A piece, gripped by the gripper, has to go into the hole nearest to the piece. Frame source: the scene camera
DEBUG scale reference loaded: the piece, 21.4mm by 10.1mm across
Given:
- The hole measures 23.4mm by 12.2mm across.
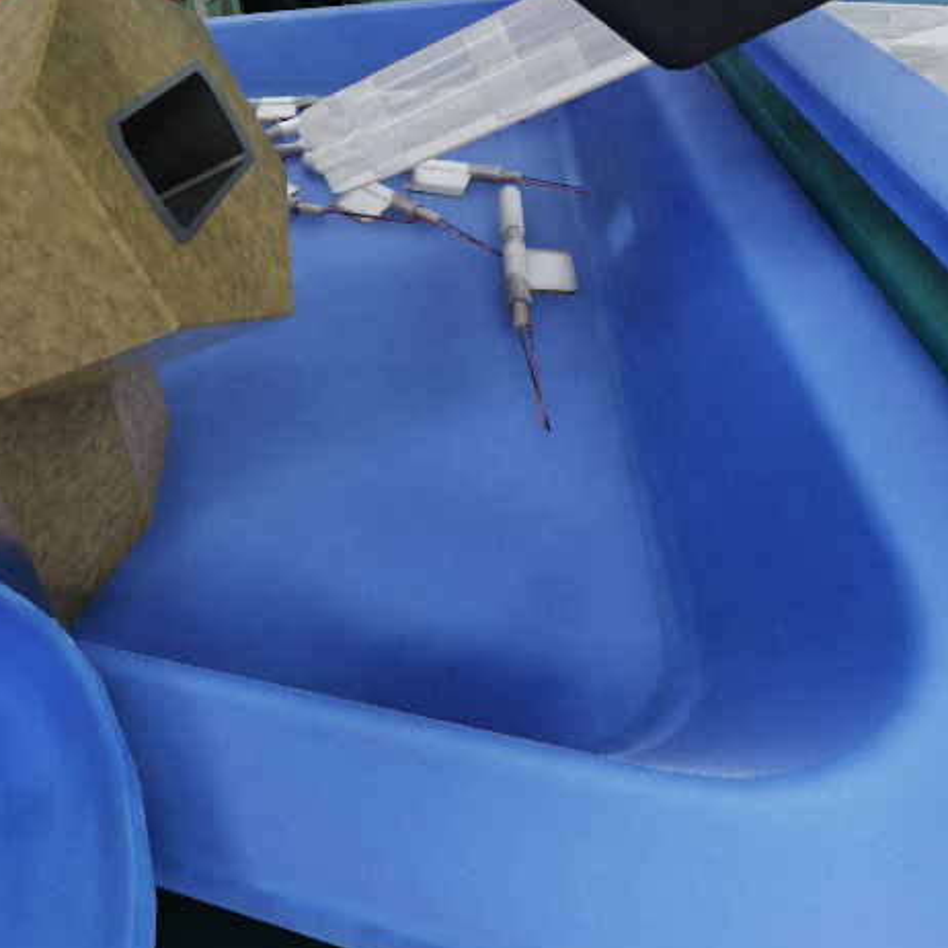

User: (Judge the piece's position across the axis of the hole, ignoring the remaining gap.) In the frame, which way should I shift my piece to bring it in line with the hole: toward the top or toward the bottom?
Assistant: top

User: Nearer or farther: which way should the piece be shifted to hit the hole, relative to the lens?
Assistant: Nearer

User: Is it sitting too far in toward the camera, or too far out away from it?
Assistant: Too far out away from it

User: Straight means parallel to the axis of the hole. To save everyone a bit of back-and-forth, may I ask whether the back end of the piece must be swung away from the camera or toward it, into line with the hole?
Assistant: Toward

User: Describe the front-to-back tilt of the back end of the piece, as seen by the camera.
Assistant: Leaning away from the camera
